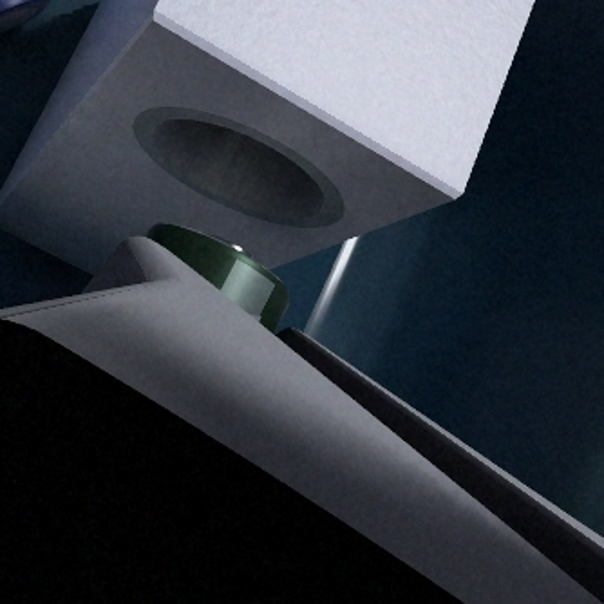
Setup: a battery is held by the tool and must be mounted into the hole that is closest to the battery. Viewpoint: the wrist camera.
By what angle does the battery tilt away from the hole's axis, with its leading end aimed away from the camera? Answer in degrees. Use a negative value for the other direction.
-4.2

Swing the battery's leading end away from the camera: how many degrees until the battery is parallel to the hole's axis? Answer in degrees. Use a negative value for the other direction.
4.2

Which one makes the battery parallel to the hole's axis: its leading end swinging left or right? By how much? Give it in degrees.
3.6 deg left

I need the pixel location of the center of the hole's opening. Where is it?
(238, 171)

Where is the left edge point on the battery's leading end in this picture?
(165, 212)

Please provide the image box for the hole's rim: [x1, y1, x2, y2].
[152, 119, 324, 218]

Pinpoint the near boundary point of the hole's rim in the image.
(252, 137)

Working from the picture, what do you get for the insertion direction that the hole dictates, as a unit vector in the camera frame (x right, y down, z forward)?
[0.37, -0.87, 0.33]

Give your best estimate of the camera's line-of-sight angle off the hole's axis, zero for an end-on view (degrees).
69.0

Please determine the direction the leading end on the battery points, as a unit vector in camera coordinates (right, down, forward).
[0.43, -0.86, 0.26]

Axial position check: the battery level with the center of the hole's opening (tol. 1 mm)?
no

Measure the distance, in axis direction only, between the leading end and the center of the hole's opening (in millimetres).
6.6

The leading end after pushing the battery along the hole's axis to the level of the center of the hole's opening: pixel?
(258, 181)

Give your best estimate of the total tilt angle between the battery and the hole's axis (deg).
5.5
